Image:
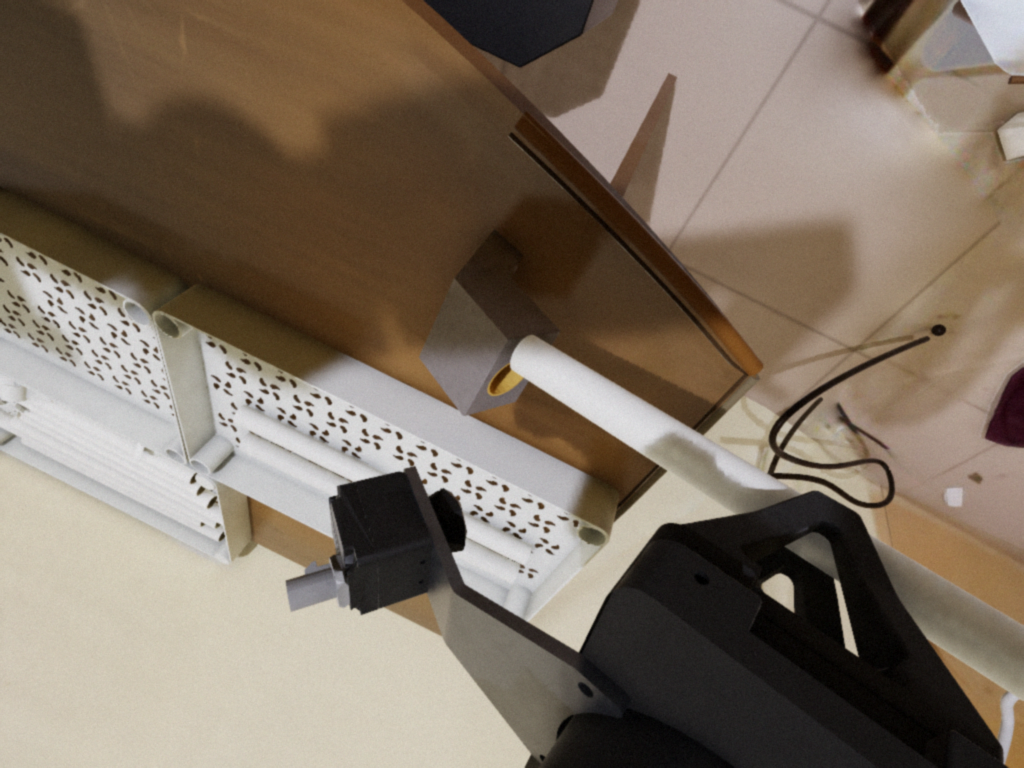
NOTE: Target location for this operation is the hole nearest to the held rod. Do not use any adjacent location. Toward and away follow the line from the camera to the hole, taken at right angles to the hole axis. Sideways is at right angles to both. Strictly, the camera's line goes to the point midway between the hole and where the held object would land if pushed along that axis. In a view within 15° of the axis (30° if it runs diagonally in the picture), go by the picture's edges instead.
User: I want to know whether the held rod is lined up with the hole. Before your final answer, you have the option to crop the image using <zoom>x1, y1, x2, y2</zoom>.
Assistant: <zoom>410, 250, 640, 480</zoom>
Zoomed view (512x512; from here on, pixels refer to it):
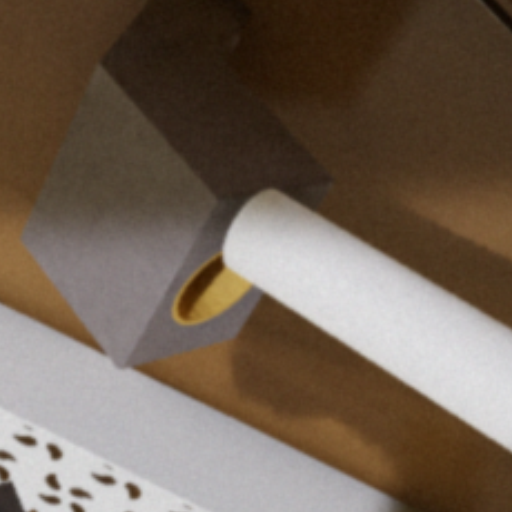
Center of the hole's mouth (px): (221, 283)
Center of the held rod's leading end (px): (253, 229)
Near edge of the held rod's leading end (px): (239, 212)
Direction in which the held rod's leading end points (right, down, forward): [-0.74, -0.49, 0.45]
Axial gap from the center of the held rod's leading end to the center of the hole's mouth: 3.8 mm
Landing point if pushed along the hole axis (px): (241, 216)
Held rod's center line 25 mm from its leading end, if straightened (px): (336, 324)
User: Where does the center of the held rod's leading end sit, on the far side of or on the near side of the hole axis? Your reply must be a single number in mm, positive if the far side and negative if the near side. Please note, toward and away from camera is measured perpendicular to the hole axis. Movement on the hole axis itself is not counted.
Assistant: -17.1
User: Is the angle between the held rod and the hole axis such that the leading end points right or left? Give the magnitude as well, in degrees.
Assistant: 15° left
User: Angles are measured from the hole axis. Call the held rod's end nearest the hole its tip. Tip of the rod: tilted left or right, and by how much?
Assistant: Left by 15°
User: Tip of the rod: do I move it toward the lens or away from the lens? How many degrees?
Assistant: Toward the lens, 3°
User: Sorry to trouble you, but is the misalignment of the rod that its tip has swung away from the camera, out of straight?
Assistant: Yes
